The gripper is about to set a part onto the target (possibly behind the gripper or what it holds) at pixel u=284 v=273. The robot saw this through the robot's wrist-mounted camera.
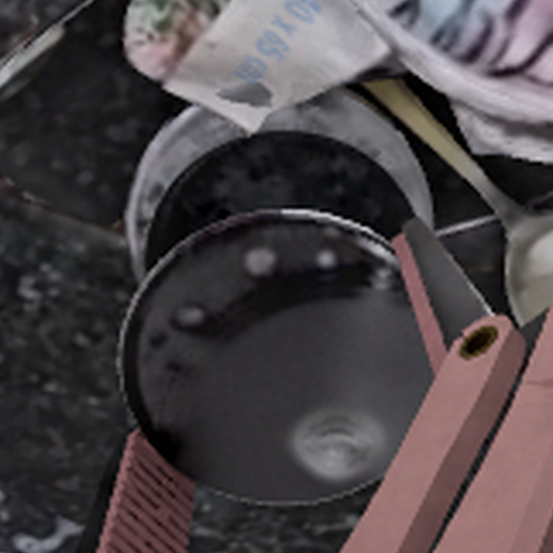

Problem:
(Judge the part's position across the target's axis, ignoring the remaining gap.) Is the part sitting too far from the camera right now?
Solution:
Yes
